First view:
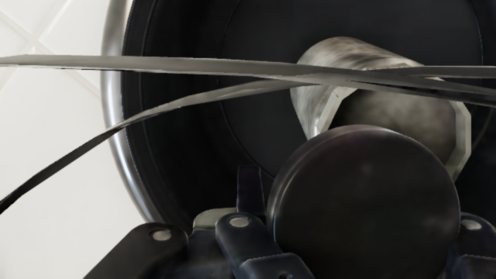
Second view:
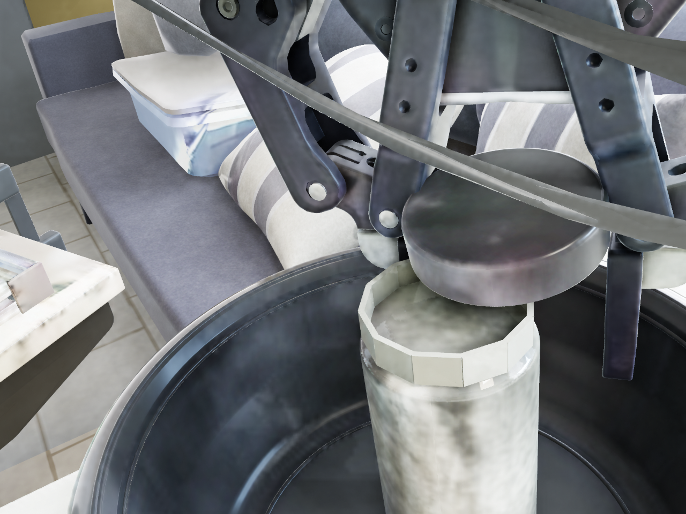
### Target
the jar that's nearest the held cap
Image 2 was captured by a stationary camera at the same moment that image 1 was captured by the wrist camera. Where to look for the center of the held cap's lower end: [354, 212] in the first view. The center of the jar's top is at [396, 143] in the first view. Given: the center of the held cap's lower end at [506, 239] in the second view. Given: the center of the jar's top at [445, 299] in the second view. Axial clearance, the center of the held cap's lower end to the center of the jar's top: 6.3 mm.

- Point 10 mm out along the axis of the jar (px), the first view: [407, 155]
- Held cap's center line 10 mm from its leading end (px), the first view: [367, 225]
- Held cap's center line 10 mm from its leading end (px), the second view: [500, 204]
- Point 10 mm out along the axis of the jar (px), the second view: [443, 262]
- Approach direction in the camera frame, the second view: [0.13, 0.83, 0.54]
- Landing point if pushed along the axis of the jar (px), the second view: [506, 262]
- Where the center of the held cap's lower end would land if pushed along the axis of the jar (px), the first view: [350, 202]

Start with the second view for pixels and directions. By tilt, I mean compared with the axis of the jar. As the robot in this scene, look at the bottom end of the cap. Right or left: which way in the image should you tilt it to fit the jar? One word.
left

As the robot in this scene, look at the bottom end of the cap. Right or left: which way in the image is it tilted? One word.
right

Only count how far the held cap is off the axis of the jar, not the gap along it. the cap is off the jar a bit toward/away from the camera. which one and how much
away, 14 mm

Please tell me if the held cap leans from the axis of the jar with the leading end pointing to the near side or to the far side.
Far side

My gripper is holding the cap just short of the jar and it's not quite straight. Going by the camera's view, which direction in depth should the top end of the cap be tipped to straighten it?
Away from the camera

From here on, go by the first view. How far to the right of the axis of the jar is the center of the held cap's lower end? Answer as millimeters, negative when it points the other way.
-11

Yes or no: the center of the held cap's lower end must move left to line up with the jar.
No
